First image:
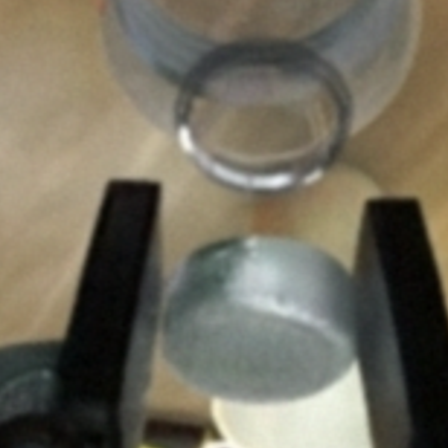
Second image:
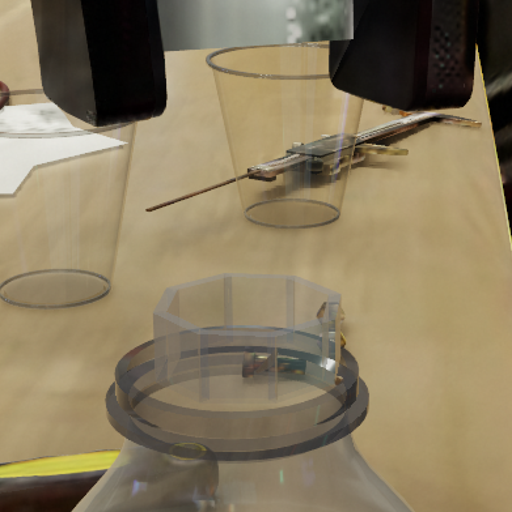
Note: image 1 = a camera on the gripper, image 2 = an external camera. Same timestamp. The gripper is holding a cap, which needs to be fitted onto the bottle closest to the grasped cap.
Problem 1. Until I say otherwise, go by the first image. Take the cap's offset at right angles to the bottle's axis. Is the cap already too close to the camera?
No
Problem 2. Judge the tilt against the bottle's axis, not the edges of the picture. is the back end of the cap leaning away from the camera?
yes
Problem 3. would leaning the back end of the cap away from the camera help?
no
